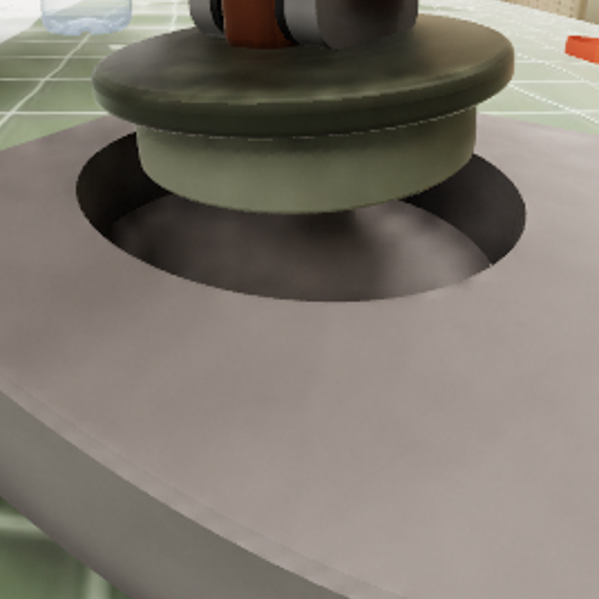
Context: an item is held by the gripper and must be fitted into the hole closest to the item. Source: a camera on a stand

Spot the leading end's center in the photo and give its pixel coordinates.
(307, 137)

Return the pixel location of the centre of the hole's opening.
(303, 173)

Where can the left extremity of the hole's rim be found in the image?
(92, 156)

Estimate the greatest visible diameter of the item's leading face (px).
334 px

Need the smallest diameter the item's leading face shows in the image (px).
122 px

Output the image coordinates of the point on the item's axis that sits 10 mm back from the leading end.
(303, 71)

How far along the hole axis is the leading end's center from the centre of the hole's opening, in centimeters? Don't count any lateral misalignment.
0.36 cm

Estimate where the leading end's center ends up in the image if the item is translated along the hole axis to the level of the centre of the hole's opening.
(305, 160)

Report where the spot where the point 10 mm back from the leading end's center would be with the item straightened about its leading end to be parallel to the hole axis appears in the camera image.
(311, 70)

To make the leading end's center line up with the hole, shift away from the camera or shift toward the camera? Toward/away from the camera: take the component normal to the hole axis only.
Toward

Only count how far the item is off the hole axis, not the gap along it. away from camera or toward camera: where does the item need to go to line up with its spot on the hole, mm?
toward camera, 5.3 mm

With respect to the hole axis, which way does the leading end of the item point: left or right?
Right

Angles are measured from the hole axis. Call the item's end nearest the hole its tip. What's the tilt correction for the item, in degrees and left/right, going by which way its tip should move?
6° left

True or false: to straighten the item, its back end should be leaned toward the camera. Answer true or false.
false

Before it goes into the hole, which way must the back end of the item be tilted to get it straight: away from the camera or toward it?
The back end must be tilted 2° away from the camera.
